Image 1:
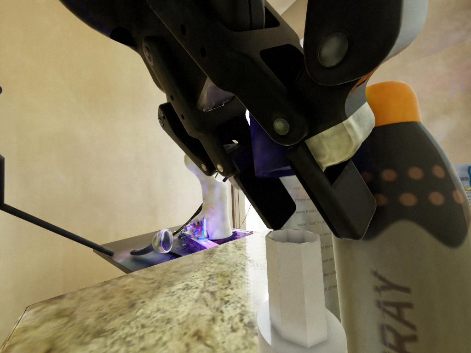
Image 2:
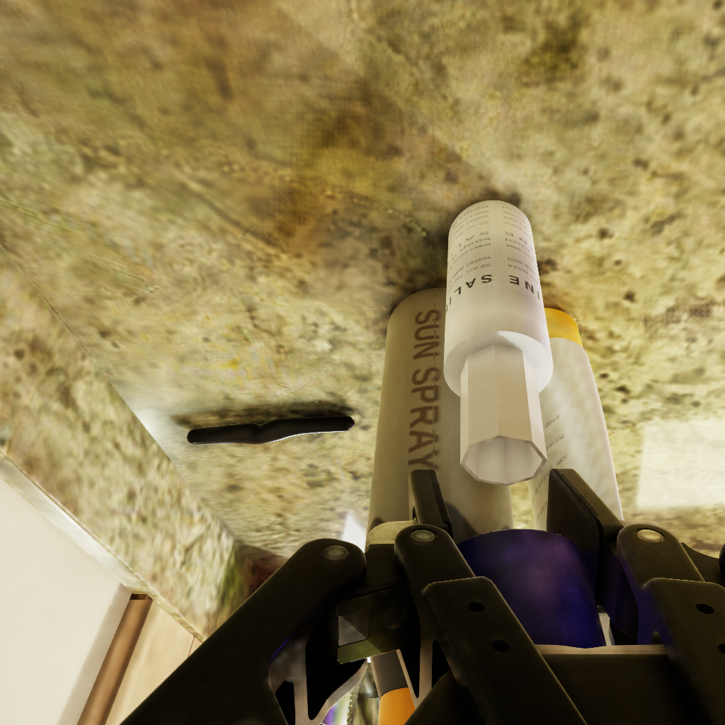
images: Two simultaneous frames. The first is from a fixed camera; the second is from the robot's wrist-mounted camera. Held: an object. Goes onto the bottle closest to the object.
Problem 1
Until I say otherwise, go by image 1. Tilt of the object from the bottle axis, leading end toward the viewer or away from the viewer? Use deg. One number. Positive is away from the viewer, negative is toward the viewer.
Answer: -4

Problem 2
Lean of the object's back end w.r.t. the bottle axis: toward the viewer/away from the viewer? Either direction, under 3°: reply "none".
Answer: Away

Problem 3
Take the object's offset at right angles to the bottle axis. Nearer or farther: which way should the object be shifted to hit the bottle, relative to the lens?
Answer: Nearer

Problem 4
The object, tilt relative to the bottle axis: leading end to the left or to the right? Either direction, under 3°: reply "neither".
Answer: Right
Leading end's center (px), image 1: (292, 172)
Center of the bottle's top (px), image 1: (292, 235)
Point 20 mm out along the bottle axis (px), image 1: (289, 190)
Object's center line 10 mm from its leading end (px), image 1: (289, 151)
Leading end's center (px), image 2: (509, 564)
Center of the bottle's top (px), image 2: (502, 462)
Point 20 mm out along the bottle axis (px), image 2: (506, 525)
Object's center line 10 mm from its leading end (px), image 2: (516, 604)
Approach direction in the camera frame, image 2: [0.12, -0.69, 0.71]
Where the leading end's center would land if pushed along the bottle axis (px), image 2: (503, 469)
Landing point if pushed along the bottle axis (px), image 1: (296, 233)

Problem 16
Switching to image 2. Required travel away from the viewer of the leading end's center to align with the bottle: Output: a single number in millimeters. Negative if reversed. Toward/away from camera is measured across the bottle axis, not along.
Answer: -3.8
